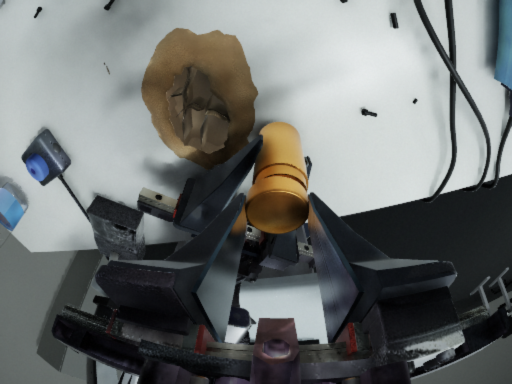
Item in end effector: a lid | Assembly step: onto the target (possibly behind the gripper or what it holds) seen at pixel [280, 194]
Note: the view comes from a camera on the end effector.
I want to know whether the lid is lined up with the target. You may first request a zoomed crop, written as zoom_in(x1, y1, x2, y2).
zoom_in(210, 160, 330, 280)
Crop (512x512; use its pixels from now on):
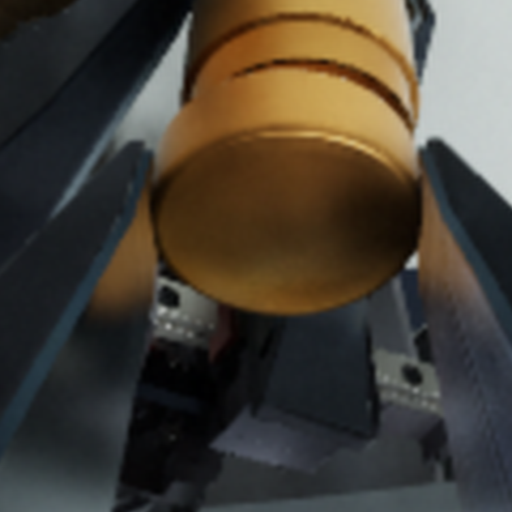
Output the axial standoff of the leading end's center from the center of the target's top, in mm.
6 mm
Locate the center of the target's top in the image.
(301, 148)
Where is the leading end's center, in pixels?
(286, 173)
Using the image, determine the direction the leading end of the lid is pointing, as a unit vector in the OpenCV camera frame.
[0.06, -0.65, 0.75]
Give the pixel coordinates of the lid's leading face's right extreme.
(416, 171)
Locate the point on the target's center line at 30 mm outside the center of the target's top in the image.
(303, 332)
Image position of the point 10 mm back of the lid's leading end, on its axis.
(286, 230)
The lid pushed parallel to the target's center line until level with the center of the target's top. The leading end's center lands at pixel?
(286, 140)
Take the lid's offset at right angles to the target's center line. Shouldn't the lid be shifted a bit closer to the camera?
No
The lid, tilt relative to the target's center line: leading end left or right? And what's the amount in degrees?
0°
